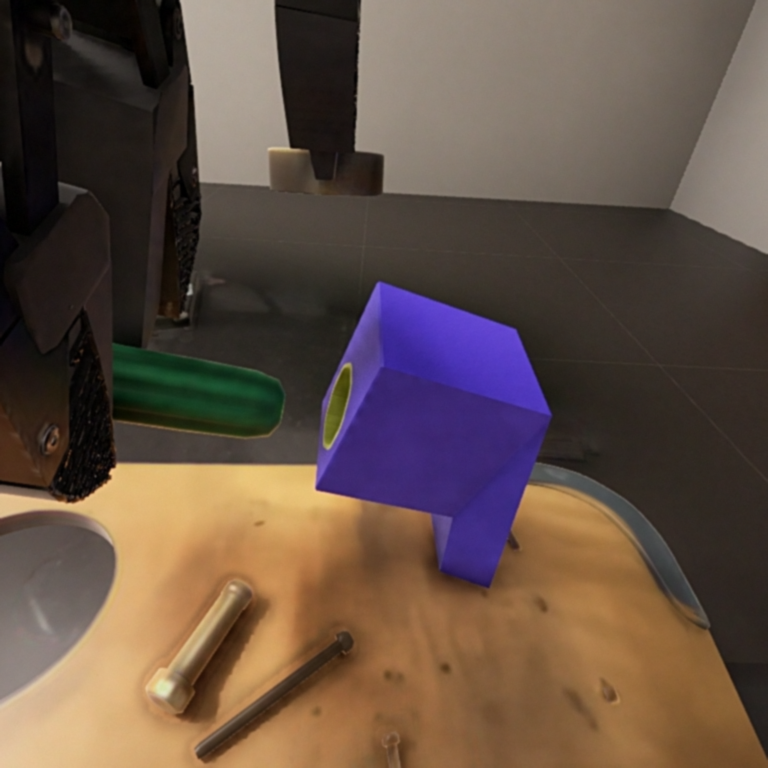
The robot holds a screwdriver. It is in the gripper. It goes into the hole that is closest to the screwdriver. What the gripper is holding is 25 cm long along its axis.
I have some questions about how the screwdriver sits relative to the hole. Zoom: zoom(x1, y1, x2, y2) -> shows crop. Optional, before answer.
zoom(20, 170, 390, 540)
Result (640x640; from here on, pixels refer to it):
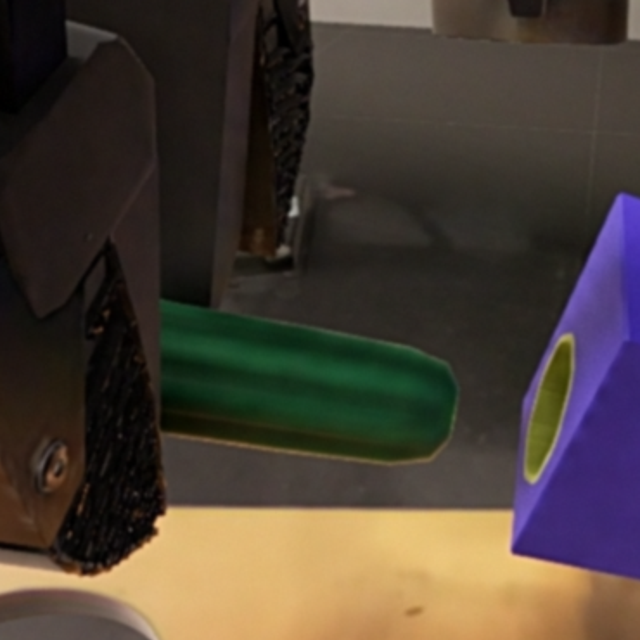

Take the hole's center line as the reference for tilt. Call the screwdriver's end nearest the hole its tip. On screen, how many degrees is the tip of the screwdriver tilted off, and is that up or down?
5°, up

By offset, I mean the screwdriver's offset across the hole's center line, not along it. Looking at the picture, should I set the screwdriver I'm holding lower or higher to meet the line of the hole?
higher

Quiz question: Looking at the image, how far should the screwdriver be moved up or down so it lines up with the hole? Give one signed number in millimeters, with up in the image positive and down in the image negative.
+6 mm

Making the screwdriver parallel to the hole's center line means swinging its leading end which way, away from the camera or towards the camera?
Away

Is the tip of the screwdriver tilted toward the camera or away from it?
toward

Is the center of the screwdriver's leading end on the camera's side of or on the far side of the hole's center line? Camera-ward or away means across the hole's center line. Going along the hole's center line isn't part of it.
Far side

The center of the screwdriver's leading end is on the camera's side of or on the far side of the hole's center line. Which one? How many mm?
5 mm to the far side

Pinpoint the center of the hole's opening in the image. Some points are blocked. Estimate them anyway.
(548, 407)

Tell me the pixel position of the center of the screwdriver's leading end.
(454, 414)

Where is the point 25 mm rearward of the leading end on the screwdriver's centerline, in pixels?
(319, 392)

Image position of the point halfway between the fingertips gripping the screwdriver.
(160, 375)

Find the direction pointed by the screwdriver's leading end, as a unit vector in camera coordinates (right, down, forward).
[0.97, 0.17, 0.19]

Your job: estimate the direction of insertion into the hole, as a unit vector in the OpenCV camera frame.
[0.92, 0.26, 0.29]

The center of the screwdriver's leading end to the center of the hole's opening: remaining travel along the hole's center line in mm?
16 mm

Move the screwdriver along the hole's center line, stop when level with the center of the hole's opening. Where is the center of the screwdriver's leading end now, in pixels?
(535, 433)

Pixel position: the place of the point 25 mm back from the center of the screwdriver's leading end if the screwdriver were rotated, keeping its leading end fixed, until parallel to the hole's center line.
(320, 381)

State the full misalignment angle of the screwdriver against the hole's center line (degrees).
8
